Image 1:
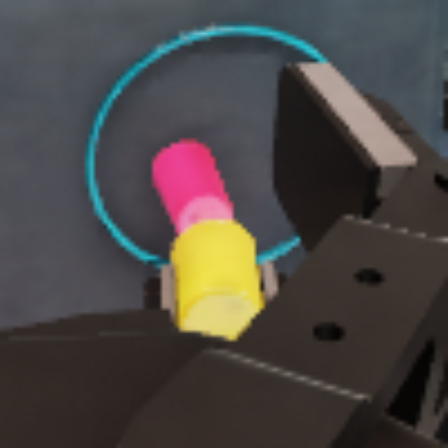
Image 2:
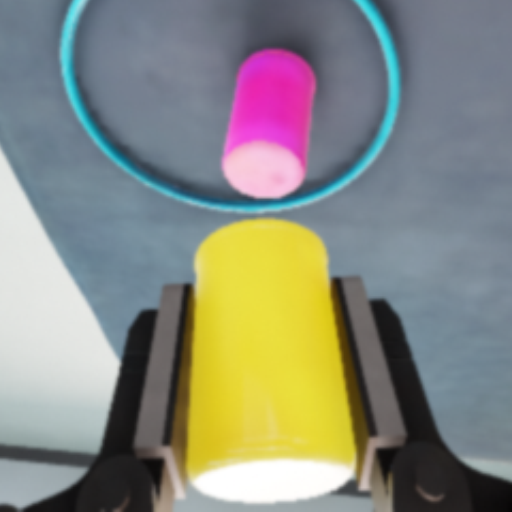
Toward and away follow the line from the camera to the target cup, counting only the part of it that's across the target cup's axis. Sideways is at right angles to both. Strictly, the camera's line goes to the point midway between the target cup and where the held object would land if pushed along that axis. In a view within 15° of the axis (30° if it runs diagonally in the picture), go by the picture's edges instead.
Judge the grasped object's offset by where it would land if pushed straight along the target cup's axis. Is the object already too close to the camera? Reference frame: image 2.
No
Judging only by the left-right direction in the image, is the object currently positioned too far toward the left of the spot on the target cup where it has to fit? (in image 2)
No
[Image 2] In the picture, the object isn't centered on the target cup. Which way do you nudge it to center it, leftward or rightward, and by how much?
Leftward, 3 mm
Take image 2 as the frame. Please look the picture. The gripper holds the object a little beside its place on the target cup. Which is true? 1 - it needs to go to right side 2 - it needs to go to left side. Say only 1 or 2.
2
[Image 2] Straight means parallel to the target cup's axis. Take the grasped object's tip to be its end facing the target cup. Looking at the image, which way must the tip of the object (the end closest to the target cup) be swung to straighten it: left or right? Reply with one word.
right
